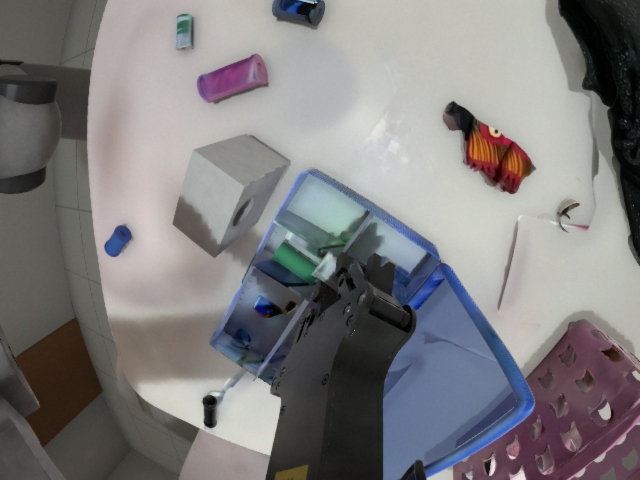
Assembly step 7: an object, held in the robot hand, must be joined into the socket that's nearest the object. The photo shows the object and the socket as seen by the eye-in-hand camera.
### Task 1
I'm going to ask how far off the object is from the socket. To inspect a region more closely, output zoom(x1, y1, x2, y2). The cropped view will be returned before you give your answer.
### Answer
zoom(210, 150, 360, 300)
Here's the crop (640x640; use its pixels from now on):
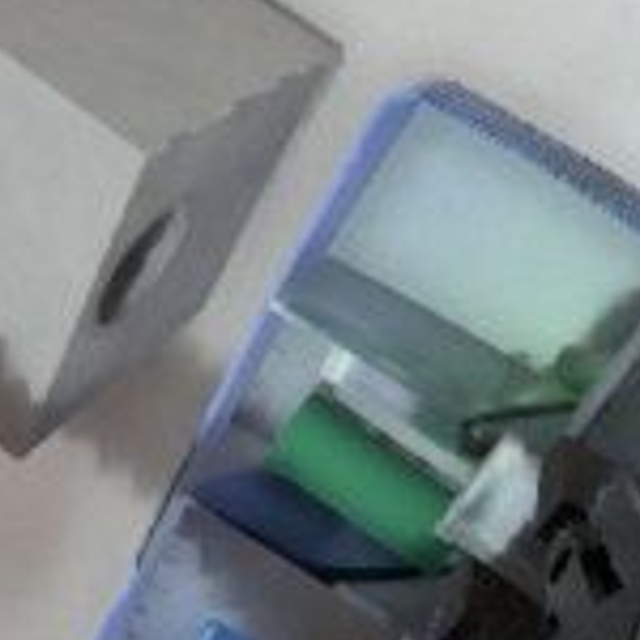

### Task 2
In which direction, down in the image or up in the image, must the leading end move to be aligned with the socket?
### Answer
Down

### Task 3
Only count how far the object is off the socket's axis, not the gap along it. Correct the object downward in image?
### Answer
Yes

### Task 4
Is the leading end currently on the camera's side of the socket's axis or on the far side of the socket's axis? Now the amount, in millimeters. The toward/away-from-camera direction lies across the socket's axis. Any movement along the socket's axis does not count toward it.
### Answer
Hard to tell from this view: somewhere between 12.0 mm to the camera's side and 0.0 mm. I'd look again from closer, or from another side.

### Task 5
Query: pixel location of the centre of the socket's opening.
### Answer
(143, 265)

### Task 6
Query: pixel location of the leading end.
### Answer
(471, 480)

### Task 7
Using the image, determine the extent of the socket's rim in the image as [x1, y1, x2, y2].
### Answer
[96, 202, 190, 326]

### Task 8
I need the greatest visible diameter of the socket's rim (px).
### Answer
150 px

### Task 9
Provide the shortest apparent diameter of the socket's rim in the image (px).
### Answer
40 px

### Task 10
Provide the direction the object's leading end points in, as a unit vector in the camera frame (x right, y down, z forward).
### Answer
[-0.81, -0.59, 0.01]

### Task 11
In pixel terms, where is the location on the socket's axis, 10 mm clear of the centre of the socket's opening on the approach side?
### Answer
(193, 301)

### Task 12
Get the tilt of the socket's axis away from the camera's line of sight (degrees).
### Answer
74°

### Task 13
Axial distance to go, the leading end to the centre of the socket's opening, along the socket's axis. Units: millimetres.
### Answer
61.5 mm

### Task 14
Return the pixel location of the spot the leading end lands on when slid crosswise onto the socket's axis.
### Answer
(460, 494)

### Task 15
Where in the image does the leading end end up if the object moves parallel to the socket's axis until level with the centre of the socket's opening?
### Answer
(146, 246)
